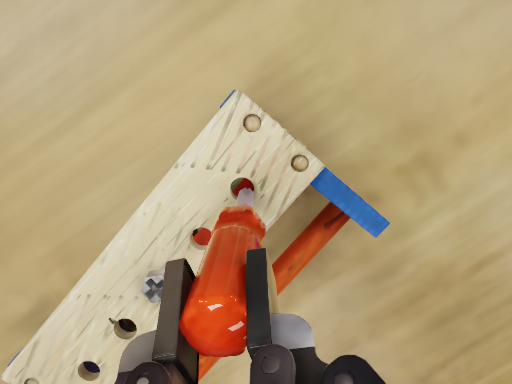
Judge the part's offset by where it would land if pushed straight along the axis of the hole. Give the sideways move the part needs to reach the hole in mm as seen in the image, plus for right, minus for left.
-3.1 mm
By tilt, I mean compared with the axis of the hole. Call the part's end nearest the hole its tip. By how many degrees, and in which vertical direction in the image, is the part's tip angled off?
7.8° up
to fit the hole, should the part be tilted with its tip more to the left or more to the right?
left
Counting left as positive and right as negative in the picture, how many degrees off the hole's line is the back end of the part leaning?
2.3°
